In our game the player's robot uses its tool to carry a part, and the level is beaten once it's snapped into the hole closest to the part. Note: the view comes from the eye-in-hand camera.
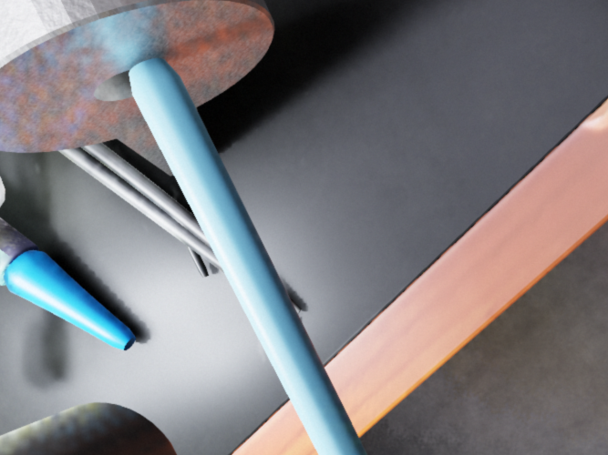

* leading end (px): [147, 67]
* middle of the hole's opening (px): [129, 84]
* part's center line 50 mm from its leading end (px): [273, 316]
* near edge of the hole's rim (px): [123, 71]
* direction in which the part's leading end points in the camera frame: [-0.43, -0.90, -0.10]
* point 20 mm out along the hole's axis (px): [178, 182]
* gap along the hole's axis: 0.9 mm
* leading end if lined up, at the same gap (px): [132, 88]
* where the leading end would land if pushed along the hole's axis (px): [145, 63]

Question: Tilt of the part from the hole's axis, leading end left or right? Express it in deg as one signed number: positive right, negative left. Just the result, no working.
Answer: -0.8

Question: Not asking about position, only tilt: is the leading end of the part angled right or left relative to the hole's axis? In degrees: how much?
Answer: left, 0.8°

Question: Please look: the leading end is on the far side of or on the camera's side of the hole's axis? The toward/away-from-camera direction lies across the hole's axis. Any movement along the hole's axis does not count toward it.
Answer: camera's side

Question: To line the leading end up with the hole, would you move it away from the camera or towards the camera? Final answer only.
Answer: away
